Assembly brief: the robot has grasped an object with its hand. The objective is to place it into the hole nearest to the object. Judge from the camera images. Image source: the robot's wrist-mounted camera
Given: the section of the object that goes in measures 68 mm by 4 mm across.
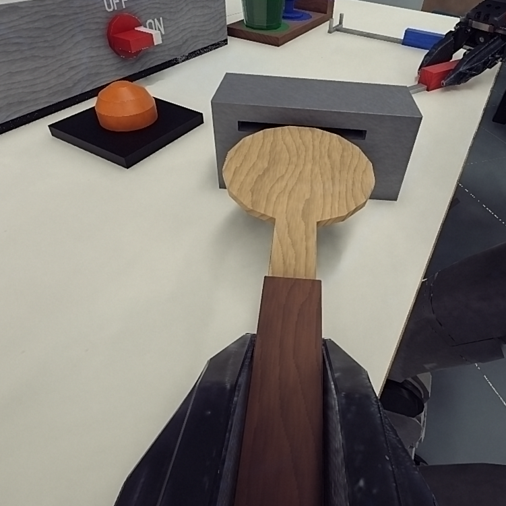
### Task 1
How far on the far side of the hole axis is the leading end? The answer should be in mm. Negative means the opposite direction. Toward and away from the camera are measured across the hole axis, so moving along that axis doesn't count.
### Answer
-3
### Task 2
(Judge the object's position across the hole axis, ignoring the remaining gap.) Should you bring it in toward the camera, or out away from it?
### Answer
Out away from it
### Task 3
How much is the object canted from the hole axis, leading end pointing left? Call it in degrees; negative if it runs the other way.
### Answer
0
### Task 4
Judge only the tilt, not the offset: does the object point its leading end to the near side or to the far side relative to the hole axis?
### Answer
near side
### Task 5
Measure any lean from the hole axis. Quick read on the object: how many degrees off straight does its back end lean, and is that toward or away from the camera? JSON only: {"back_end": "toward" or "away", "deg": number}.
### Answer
{"back_end": "away", "deg": 3}
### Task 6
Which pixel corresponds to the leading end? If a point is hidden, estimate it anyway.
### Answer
(301, 129)
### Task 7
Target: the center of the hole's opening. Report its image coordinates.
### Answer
(302, 130)
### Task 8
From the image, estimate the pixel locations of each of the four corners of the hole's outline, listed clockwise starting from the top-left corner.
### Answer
(237, 120), (367, 130), (364, 140), (238, 131)
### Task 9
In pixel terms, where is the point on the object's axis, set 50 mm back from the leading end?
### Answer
(297, 192)
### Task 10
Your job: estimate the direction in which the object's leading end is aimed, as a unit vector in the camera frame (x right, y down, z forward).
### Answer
[0.04, -0.65, 0.76]
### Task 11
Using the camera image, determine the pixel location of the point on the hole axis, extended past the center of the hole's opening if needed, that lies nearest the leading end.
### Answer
(301, 134)
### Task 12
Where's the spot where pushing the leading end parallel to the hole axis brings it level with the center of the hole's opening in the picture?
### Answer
(302, 126)
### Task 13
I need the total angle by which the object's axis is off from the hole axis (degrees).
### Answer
3°
